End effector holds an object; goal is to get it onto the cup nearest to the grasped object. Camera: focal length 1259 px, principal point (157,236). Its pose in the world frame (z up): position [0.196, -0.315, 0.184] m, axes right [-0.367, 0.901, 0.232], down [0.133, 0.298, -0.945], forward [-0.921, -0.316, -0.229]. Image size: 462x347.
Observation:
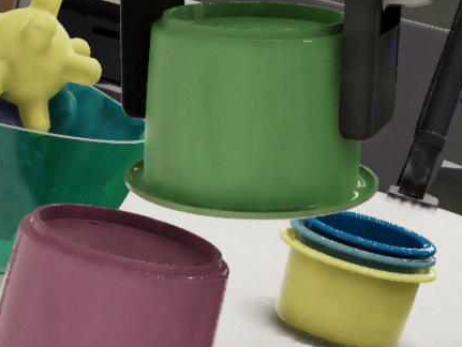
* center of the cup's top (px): (128,232)
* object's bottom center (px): (250,184)
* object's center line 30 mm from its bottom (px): (255,47)
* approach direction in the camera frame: [-0.23, 0.95, 0.23]
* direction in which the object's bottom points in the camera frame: [-0.01, 0.95, 0.32]
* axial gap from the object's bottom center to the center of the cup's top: 16.6 mm
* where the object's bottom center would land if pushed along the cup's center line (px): (231,256)
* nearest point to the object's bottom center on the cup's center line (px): (145,160)

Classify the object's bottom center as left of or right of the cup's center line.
right

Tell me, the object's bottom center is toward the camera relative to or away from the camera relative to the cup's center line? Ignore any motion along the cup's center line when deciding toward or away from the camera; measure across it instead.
away

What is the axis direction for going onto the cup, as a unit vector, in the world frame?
[0.00, 0.00, -1.00]

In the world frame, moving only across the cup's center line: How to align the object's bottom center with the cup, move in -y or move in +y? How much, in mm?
-y, 21.6 mm

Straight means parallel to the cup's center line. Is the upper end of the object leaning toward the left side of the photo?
Yes

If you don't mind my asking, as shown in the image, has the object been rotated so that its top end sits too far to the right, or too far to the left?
Its top end sits 12° too far to the left.

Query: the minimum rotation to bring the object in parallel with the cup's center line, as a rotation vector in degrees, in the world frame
[-10, -9, 0]

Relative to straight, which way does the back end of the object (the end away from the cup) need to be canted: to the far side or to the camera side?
Far side
